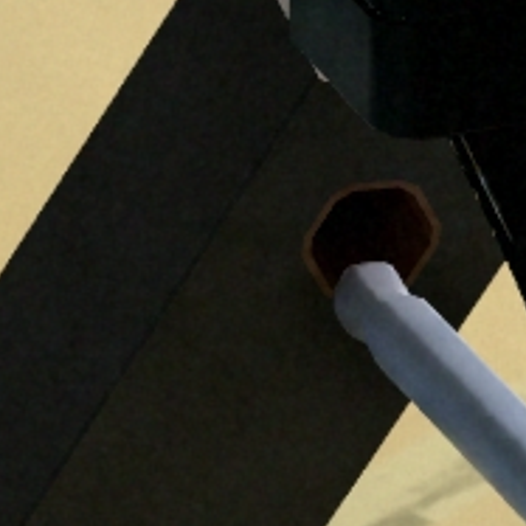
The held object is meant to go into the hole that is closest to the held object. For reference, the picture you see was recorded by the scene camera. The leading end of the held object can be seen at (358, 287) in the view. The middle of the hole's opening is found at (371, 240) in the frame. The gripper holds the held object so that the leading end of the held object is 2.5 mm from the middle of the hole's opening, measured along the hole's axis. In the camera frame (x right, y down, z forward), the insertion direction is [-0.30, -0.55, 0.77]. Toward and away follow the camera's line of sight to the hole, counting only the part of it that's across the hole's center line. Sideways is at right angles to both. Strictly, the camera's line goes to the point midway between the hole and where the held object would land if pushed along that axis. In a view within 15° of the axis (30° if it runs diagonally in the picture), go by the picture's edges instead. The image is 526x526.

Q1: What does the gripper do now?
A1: Tilt the held object's rear end 9 degrees to the left and 7 degrees further from the camera, pivoting on its leading end. Move the held object 3.0 mm to the right and 2.2 mm nearer to the camera. Then slide it straight in.
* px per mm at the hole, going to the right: 10.9
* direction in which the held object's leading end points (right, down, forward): [-0.39, -0.40, 0.83]
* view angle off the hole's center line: 37 degrees
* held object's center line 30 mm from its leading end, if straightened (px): (454, 470)
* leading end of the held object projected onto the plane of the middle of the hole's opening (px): (351, 273)
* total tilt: 11 degrees
